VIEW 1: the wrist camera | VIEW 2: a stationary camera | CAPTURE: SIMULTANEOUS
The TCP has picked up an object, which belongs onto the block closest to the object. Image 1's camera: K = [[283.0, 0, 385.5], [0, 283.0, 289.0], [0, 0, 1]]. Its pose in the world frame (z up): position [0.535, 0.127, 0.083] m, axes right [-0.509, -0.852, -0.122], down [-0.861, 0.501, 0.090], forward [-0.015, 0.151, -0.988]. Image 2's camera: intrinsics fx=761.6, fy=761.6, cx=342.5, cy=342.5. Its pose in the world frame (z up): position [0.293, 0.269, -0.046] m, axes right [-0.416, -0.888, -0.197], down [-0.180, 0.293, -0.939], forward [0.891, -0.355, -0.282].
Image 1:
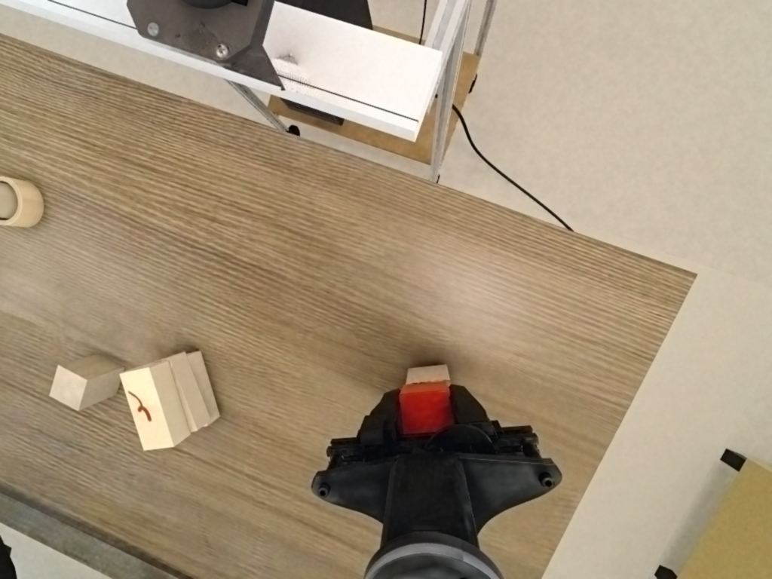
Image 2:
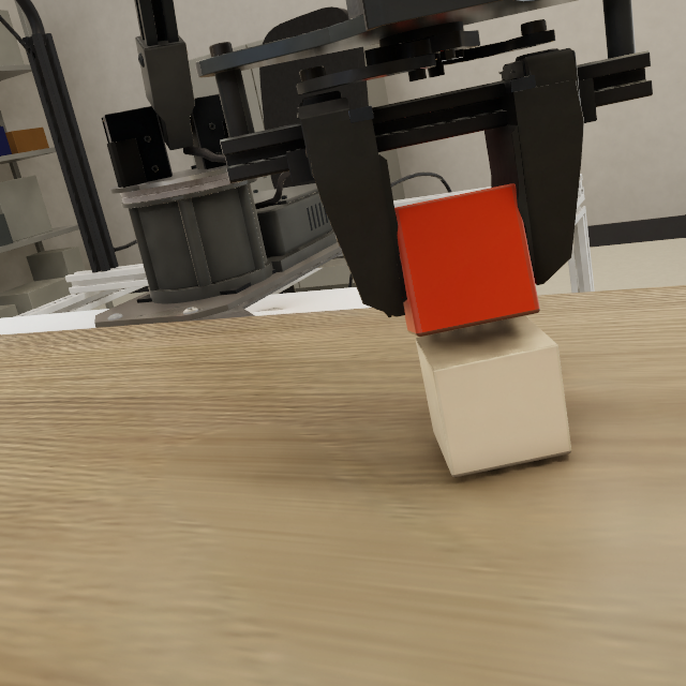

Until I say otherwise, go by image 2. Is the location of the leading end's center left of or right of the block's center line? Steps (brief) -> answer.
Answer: Leading end at (470, 323), block at (481, 340)
Gap along the axis ≈ 4.8 mm
Pushed straight on, it lands at (473, 341)
Its miss has a component of 8.9 px left
Scale that way ≈ 4.02 px/mm
Offset = 8.9 / 4.02 = 2.2 mm
Final answer: Left

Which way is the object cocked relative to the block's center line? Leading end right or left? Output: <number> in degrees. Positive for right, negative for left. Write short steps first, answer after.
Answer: Leading end at (470, 323)
30 mm back along its center line: (447, 205)
If it were straight, that would be at (451, 205)
The difference has a component of 4.5 px left
At about 4.15 px/mm, that's 4.5 / 4.15 = 1.1 mm
Its back end leans asin(1.1 / 30) = 2° that way, so its leading end points right
Final answer: 2

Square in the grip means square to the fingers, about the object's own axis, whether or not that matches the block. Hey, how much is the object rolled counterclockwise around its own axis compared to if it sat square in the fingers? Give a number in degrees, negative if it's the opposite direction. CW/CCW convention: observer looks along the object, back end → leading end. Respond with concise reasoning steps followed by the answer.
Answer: Across its leading end, its midline runs from (412, 335) to (528, 312)
Square in the fingers, that would run from (412, 335) to (528, 312)
So it's rolled about 0°
Final answer: 0

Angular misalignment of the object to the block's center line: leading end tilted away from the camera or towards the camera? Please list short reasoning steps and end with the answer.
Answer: If it were straight, the object would be seen about 73° from end-on
It's seen about 87° from end-on
Its back end leans 87 - 73 = 14° away from the camera, so its leading end points towards the camera
Final answer: Towards

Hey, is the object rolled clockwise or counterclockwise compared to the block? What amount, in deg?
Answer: Clockwise, 1 degree
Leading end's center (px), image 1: (427, 404)
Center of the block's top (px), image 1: (430, 401)
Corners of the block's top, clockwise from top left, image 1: (405, 383), (450, 379), (455, 419), (411, 422)
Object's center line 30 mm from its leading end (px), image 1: (427, 417)
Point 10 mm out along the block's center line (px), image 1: (430, 408)
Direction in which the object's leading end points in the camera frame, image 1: [0.15, 0.15, 0.98]
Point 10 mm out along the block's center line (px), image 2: (475, 302)
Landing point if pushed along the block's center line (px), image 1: (427, 401)
